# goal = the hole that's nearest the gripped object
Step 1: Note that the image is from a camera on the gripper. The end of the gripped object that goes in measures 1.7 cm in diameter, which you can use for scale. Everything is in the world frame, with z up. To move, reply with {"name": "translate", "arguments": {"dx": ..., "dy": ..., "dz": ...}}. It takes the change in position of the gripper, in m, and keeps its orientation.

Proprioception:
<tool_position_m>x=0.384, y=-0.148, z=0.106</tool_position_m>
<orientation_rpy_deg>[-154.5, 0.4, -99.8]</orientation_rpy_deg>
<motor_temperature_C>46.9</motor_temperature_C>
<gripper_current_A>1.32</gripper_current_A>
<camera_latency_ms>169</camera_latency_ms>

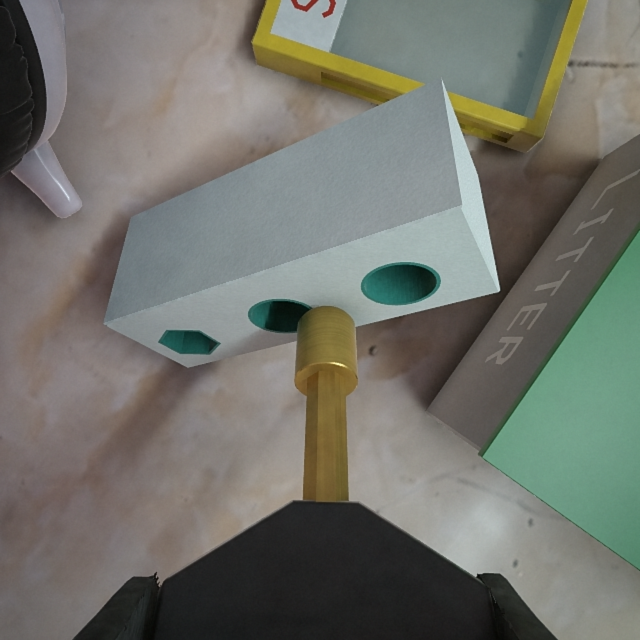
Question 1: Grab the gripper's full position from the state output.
x=0.384, y=-0.148, z=0.106
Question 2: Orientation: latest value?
[-154.5, 0.4, -99.8]
